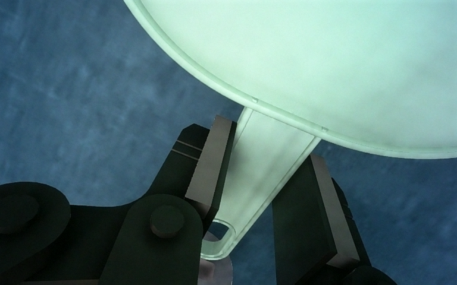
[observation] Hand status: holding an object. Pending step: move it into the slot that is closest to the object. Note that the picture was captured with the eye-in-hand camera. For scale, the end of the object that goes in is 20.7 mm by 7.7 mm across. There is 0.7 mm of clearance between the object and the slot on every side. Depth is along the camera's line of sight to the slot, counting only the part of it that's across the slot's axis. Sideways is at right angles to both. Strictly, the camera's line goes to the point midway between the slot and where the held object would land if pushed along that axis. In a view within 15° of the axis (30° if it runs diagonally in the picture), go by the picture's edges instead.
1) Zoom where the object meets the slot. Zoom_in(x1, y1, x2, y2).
zoom_in(120, 115, 290, 285)
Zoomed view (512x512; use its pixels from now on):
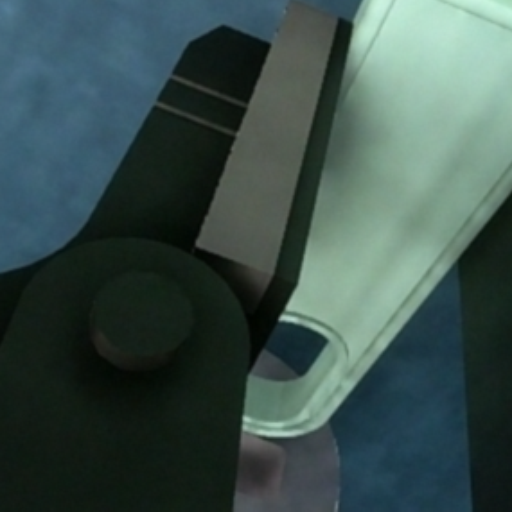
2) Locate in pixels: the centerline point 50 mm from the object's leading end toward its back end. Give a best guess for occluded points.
(379, 192)
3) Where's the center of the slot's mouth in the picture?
(214, 451)
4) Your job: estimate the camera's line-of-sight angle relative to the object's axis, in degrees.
32 degrees
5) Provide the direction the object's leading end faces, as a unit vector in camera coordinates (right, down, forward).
[-0.36, 0.73, 0.58]
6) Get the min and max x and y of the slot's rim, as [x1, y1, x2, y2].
[135, 400, 287, 505]
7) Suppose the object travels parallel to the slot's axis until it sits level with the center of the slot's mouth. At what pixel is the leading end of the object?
(228, 435)
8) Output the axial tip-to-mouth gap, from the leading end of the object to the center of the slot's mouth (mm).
8.3 mm
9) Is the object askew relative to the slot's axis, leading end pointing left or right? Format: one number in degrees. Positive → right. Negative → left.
-1
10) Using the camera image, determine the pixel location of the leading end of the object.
(244, 408)
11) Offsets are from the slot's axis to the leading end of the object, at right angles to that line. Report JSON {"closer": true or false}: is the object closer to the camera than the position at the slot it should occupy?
{"closer": false}
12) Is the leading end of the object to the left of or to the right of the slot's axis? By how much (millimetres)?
Right, 0.6 mm
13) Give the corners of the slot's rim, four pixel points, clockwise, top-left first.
(156, 400), (287, 448), (276, 505), (135, 455)
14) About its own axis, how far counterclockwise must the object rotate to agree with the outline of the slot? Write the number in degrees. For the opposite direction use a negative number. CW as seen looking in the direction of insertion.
-1
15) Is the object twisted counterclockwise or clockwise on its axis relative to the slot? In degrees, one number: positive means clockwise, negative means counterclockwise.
-1
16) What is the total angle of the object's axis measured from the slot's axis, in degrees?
1 degree
